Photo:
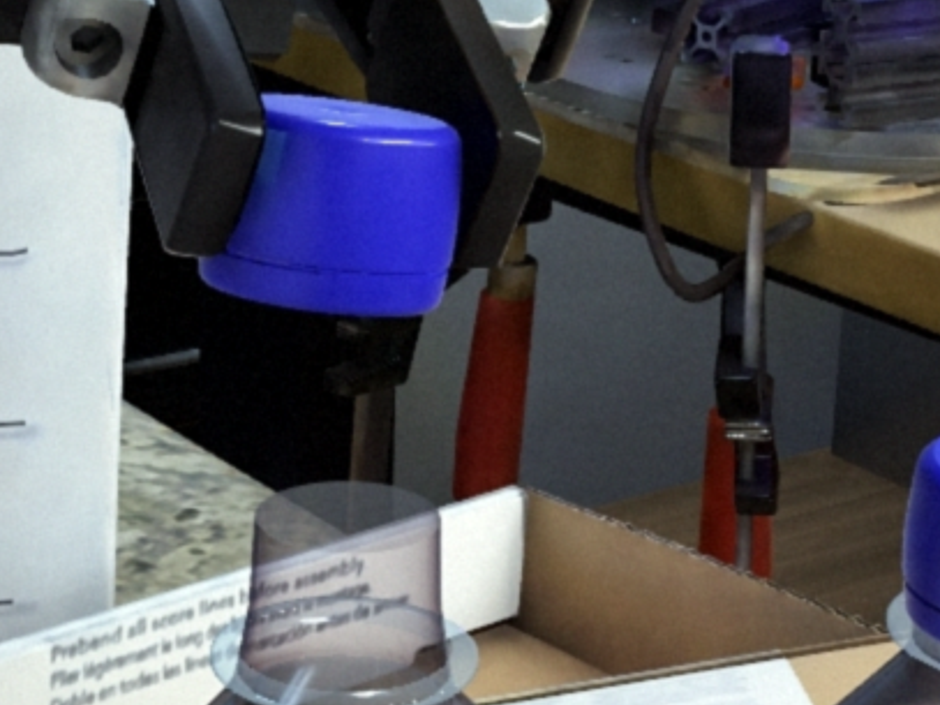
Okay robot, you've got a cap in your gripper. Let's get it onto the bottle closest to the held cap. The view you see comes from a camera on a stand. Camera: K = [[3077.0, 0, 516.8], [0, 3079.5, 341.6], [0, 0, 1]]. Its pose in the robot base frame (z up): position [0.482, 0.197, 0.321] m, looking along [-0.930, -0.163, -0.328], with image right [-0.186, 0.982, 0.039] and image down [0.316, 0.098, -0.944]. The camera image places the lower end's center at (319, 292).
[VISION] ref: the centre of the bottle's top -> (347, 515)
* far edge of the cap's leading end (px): (318, 272)
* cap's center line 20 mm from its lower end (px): (340, 126)
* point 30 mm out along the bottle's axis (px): (353, 281)
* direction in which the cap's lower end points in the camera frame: [-0.13, 0.98, 0.17]
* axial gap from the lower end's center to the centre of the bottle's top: 28.0 mm
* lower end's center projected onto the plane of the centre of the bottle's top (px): (315, 508)
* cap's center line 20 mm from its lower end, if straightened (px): (322, 130)

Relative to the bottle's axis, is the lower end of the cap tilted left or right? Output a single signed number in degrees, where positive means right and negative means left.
-6.0

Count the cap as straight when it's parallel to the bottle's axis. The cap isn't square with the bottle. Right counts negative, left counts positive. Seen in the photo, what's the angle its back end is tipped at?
-6.0°

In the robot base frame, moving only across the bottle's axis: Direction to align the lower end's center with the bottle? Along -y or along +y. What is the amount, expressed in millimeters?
+y, 4.3 mm

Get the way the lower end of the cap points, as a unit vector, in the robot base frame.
[0.17, -0.07, -0.98]

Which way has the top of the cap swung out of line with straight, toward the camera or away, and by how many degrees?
Away from the camera, 8.8°

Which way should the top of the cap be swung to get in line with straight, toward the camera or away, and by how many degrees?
Toward the camera, 8.8°

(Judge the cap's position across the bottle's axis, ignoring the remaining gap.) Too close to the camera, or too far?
Too far.

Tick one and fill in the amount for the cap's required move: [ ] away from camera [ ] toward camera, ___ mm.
Toward camera, 2.0 mm

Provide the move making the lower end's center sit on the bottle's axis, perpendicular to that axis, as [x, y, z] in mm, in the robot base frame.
[1.0, 4.3, 0.0]

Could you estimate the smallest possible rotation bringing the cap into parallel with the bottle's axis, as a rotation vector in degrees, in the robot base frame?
[4, 10, 0]
